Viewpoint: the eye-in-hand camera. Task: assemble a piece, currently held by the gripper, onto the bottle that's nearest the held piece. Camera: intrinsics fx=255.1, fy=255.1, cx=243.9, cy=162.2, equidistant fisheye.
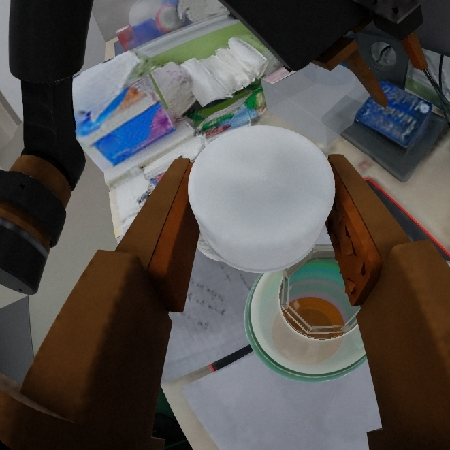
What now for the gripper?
Tilt the piece's top 9° left and 4° away from the camera, pivoting on its lower end. Move the piece 16 mm right and 17 mm toward the camera. Then push it straight on.
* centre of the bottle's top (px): (328, 285)
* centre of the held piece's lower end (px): (261, 212)
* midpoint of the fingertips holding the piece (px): (259, 180)
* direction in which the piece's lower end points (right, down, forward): [0.05, 0.61, 0.79]
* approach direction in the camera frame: [0.19, 0.66, 0.72]
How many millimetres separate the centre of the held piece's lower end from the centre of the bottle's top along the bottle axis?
Hard to tell from nearly end-on: roughly 7 to 18 mm. A look from the side would settle it.
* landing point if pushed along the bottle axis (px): (266, 232)
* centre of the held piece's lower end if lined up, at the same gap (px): (334, 273)
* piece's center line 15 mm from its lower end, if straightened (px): (250, 173)
